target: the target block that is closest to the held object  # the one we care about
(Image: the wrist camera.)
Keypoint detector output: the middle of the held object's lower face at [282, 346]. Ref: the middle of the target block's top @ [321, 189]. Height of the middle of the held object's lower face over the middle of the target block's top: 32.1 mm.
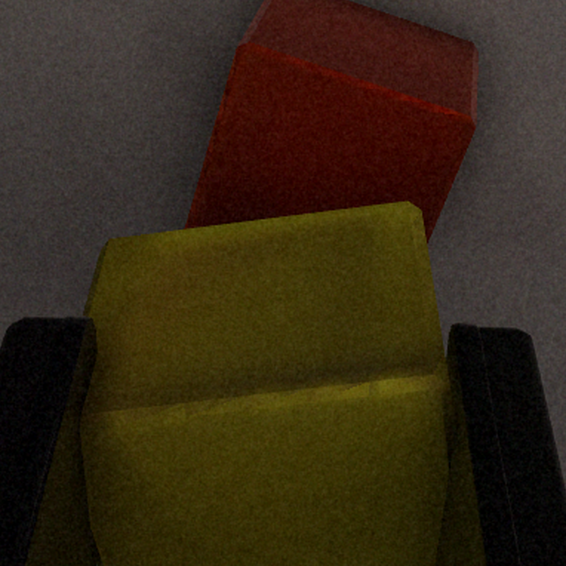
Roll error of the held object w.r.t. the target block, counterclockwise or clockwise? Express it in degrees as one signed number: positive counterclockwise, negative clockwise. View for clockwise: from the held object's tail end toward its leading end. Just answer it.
25

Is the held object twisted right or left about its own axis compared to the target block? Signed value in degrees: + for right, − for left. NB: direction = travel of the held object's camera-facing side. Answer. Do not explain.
-25

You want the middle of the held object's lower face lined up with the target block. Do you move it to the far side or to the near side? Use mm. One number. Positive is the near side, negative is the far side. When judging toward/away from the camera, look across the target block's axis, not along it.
2.1

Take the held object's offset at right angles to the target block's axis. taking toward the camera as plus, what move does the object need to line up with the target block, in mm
+2.1 mm

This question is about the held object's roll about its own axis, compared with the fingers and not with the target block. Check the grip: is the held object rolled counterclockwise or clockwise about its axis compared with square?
counterclockwise

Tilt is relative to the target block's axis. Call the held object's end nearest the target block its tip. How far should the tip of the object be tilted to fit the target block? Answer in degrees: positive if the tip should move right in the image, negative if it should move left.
+8°

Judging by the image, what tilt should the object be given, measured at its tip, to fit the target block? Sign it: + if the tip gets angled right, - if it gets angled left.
8°

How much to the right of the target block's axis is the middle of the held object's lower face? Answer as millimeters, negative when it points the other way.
0.7

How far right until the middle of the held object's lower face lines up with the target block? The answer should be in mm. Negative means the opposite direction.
-0.7

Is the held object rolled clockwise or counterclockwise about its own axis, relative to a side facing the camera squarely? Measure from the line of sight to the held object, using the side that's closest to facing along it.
counterclockwise

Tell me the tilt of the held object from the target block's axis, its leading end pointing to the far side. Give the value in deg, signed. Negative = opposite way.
-1

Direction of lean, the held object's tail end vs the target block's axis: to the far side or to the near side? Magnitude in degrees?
far side, 1°
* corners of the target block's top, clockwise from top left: [236, 38], [480, 120], [397, 324], [176, 251]
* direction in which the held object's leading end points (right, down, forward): [0.01, -0.55, 0.83]
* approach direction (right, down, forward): [0.15, -0.50, 0.85]
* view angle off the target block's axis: 26°
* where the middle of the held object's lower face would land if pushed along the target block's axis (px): [322, 206]
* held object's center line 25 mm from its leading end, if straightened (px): [237, 508]
